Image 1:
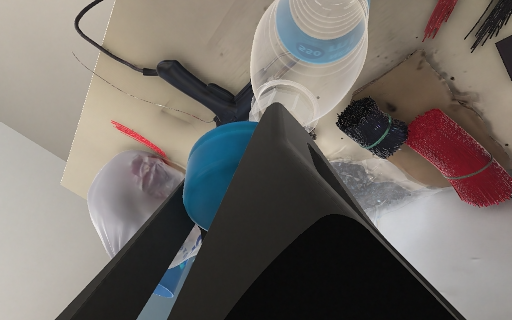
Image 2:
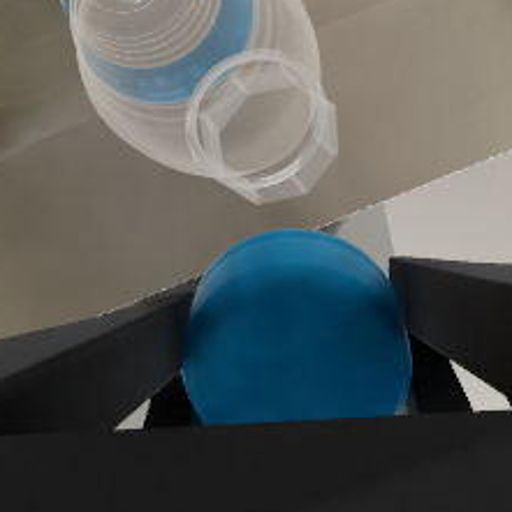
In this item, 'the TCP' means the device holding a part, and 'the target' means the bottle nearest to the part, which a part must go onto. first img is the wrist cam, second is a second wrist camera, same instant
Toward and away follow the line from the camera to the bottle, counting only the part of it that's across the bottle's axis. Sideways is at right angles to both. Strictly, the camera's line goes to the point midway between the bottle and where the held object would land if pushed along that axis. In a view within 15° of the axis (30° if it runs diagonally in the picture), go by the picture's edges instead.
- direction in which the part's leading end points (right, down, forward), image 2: [0.08, -0.27, 0.96]
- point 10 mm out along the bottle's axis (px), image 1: (271, 145)
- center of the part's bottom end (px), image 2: (294, 324)
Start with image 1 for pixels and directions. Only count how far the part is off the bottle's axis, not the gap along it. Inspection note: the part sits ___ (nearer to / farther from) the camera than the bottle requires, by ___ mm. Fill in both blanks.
Nearer to, 16.7 mm
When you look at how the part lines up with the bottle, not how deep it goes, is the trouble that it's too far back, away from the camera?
No
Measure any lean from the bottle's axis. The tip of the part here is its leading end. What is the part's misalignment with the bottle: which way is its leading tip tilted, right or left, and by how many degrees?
Left, 18.9 degrees
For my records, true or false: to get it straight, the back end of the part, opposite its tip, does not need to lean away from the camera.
False
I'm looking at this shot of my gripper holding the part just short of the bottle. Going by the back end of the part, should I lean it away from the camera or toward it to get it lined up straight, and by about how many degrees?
Away from the camera, 10.5°
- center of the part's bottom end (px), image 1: (245, 166)
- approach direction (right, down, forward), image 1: [0.30, -0.71, 0.64]
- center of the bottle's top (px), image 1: (277, 129)
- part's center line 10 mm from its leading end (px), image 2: (294, 358)
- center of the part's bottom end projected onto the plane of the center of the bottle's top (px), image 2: (230, 215)
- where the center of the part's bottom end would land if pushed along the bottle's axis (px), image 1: (277, 94)
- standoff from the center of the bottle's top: 37.5 mm
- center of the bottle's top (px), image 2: (277, 143)
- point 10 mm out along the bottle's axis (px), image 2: (294, 163)
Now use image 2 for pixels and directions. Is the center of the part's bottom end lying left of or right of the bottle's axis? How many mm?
left, 15.8 mm
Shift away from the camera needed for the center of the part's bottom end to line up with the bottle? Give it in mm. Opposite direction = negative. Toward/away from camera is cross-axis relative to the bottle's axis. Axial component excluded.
-7.5
